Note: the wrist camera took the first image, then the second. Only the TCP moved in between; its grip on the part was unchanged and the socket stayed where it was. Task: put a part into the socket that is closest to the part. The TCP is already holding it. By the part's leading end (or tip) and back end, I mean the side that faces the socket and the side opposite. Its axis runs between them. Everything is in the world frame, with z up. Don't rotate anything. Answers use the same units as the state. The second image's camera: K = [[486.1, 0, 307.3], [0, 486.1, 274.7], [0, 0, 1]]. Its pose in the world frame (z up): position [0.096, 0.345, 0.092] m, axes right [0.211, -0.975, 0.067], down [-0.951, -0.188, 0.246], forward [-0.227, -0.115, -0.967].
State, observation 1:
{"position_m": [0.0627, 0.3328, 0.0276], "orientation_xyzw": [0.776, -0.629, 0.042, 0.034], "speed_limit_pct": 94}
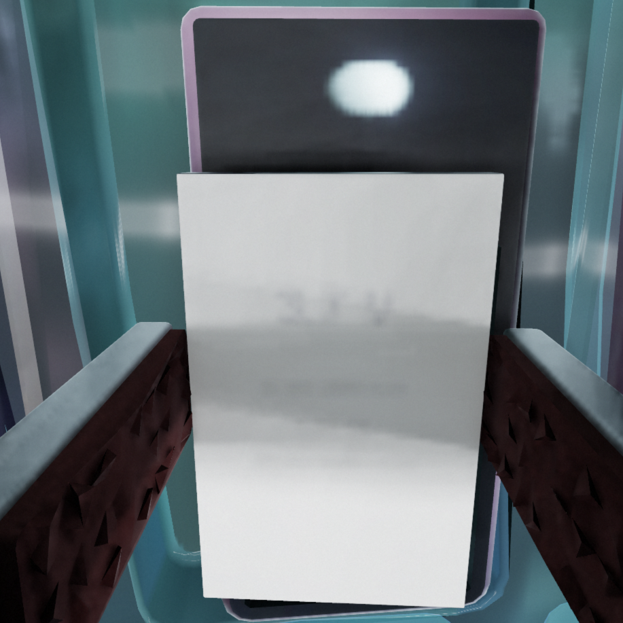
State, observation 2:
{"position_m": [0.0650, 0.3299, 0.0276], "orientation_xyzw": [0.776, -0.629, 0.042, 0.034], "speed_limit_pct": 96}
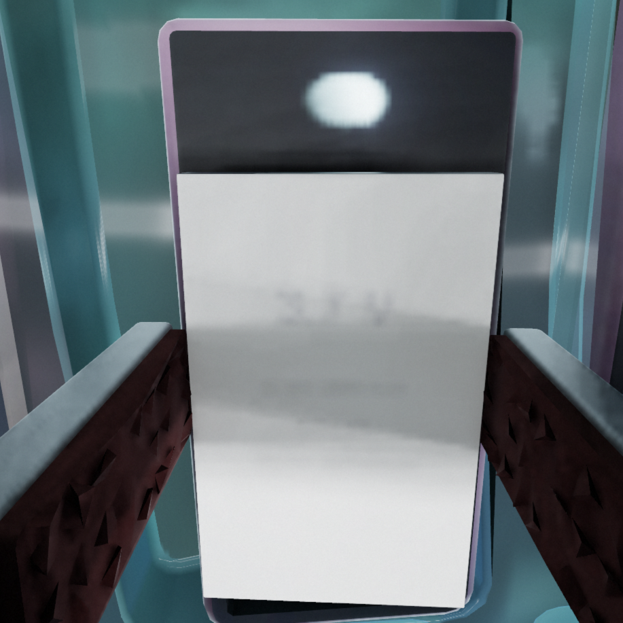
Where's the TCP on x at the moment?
0.0650

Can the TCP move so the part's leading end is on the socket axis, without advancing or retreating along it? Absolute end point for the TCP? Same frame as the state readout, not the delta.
[0.0523, 0.3245, 0.0276]

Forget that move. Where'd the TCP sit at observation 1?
[0.0627, 0.3328, 0.0276]

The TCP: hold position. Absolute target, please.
[0.0650, 0.3299, 0.0276]
